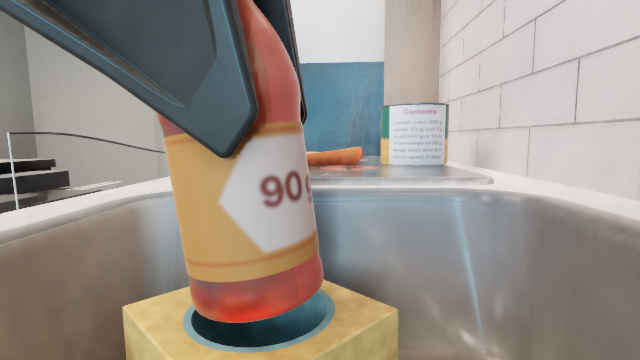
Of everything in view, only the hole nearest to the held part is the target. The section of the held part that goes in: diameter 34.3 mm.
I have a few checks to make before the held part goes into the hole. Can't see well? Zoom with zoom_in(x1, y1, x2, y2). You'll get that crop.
zoom_in(40, 10, 390, 360)
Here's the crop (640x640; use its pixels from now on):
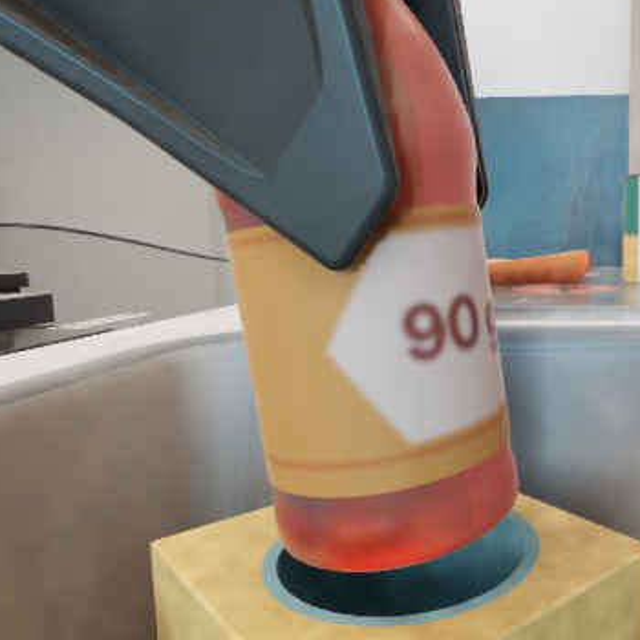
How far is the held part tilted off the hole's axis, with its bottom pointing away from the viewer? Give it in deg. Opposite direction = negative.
-1
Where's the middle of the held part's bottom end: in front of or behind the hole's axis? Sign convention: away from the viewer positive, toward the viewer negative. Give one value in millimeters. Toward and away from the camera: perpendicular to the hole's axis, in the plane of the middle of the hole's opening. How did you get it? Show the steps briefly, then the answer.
Bottom at (403,516), hole at (405,545)
Gap along the axis ≈ 4.5 mm
Pushed straight in, it lands at (404,546)
Its miss has a component of 0.6 px toward the viewer
Scale that way ≈ 3.2 px/mm
Offset = 0.6 / 3.2 = 0.2 mm
Answer: -0.2
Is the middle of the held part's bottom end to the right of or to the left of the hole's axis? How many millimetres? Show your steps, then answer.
Bottom at (403,516), hole at (405,545)
Gap along the axis ≈ 4.5 mm
Pushed straight in, it lands at (404,546)
Its miss has a component of 0.2 px to the left
Scale that way ≈ 6.98 px/mm
Offset = 0.2 / 6.98 = 0.0 mm
Answer: 0.0 mm
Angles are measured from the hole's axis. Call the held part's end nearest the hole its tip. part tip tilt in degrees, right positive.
7
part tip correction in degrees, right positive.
-7
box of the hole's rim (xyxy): [277, 496, 526, 617]
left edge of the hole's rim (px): (276,557)
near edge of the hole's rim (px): (407,615)
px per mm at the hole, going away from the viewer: 3.2
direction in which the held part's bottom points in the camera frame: [0.13, 0.98, 0.11]
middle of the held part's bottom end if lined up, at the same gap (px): (404,516)
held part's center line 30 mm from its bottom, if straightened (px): (397,311)
